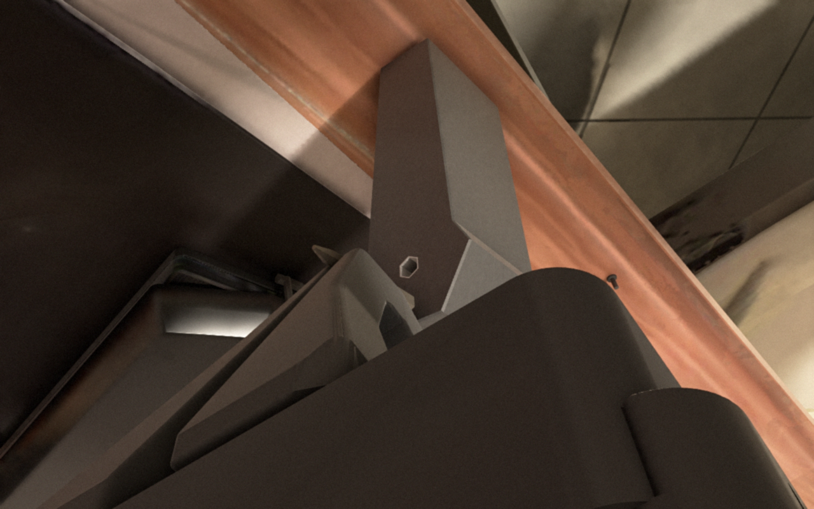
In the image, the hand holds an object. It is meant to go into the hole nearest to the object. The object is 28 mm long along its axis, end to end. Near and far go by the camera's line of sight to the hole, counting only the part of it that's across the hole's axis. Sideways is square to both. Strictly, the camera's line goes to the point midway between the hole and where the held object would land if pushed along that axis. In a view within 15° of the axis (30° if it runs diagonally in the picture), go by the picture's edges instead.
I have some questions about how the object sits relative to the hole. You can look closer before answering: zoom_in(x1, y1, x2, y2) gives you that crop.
zoom_in(310, 220, 480, 390)
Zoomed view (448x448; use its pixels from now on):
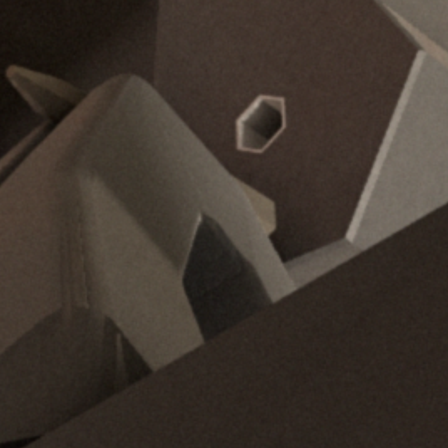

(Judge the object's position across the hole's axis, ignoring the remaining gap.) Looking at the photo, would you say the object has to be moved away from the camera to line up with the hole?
Yes

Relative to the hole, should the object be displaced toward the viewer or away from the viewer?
Away from the viewer

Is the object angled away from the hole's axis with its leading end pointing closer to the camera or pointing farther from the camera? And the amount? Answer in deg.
3° farther

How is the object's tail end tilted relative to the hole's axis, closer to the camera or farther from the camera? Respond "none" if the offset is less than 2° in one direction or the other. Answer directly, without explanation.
closer

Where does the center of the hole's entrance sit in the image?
(260, 123)

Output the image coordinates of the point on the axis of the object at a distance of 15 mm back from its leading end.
(131, 146)

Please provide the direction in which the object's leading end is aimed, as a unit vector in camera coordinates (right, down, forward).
[0.60, 0.42, 0.68]

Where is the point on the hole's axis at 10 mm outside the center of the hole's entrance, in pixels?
(181, 71)

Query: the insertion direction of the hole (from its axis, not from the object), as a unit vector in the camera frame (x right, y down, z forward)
[0.63, 0.43, 0.65]

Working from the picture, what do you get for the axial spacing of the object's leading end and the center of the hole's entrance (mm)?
3

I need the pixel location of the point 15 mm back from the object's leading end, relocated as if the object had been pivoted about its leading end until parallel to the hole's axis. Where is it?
(126, 144)

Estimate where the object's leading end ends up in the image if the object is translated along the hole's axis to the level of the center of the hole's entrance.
(279, 238)

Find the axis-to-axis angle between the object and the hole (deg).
3
